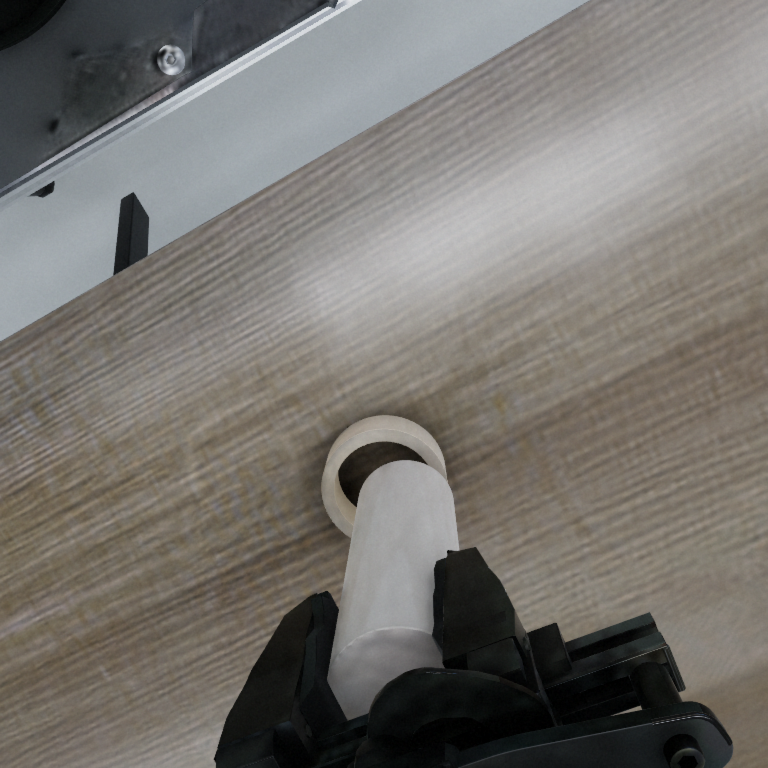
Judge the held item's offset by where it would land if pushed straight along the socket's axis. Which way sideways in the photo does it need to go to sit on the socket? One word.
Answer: left

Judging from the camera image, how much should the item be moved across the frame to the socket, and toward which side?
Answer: 6.9 mm toward the left
